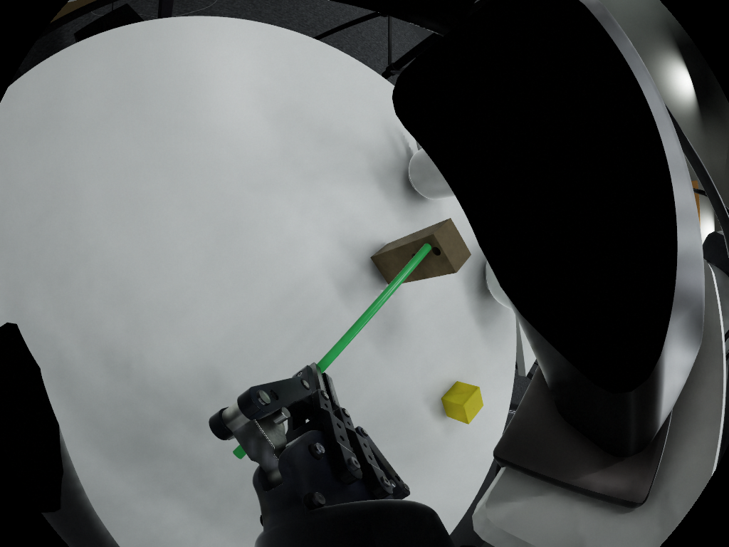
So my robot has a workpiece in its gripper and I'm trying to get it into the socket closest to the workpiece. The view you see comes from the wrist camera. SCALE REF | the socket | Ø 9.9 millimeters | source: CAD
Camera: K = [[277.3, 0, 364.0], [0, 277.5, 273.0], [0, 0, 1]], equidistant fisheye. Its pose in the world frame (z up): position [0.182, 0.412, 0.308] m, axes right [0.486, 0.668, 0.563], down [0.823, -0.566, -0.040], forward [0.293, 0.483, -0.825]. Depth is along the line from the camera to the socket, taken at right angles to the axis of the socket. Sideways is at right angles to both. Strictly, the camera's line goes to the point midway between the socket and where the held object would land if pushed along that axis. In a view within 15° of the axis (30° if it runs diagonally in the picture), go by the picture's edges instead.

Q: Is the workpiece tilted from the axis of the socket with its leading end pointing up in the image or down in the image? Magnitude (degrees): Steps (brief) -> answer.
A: Leading end at [427, 246]
50 mm back along its center line: [399, 280]
If it were straight, that would be at [397, 275]
The difference has a component of 4.4 px down in the image
At about 1.14 px/mm, that's 4.4 / 1.14 = 3.9 mm
Its tail end leans asin(3.9 / 50) = 4° that way, so its leading end points up in the image
Answer: Up, 4°
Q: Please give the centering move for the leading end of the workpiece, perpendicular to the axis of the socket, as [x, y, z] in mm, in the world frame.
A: [8.0, 0.0, 4.4]
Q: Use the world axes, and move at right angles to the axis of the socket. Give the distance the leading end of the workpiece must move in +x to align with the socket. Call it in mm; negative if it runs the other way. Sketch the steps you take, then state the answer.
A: Move down in the image ≈ 9.1 mm, along [0.89, 0.00, 0.45]
Move away from the camera ≈ -0.4 mm, along [0.45, 0.00, -0.89]
x: 9.1 × 0.89 + -0.4 × 0.45 = 7.9 mm
Answer: 7.9
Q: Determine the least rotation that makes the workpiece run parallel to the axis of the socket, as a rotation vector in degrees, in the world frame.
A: [-1, 0, -5]
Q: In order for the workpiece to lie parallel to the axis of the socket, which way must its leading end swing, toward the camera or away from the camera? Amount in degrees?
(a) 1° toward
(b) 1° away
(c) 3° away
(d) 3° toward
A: c
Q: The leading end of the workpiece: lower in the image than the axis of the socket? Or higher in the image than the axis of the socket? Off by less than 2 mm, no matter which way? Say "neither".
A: Higher
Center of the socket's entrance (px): [436, 251]
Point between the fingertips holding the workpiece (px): [310, 377]
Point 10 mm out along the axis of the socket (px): [431, 256]
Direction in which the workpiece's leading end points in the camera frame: [0.63, -0.64, 0.44]
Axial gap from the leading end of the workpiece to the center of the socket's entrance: 3.4 mm
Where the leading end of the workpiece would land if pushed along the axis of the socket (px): [429, 244]
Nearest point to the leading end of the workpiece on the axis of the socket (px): [434, 253]
